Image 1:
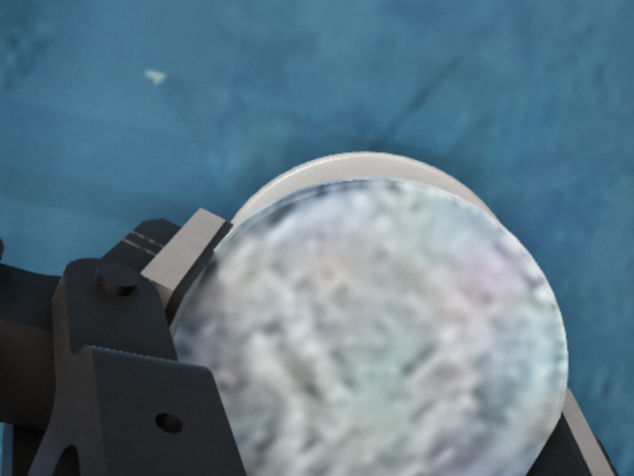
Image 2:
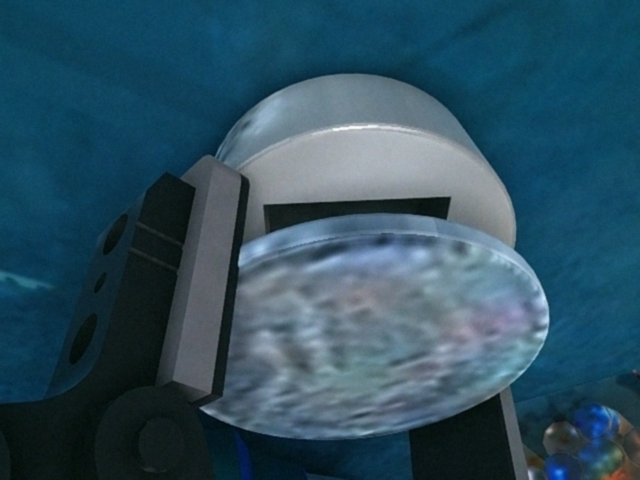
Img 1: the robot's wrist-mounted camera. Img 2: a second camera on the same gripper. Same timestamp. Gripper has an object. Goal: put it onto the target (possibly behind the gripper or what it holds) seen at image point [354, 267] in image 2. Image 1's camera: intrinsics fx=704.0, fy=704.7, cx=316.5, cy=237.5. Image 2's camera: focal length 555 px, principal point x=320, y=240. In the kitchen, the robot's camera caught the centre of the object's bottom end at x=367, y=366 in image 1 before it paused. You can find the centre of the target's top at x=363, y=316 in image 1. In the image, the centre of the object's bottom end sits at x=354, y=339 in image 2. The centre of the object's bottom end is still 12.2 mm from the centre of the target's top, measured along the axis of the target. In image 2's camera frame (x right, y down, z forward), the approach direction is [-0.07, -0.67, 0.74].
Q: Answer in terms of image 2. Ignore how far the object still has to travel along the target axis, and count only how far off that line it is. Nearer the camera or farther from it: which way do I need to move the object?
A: Nearer the camera.

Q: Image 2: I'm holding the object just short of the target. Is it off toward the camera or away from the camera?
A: It's off away from the camera.

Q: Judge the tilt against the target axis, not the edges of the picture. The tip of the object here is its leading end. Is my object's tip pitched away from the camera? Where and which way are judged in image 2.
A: No.

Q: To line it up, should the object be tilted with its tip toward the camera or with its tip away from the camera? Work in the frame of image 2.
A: Tilt it 6° with its tip away from the camera.

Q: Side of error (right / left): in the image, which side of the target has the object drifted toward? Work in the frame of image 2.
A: Left

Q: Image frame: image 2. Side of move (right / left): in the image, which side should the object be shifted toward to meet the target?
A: Right
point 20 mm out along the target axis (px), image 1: x=364, y=344
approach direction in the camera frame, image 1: [0.06, -0.11, 0.99]
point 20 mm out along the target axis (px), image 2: x=368, y=355
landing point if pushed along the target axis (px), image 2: x=347, y=289
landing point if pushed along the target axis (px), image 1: x=366, y=347
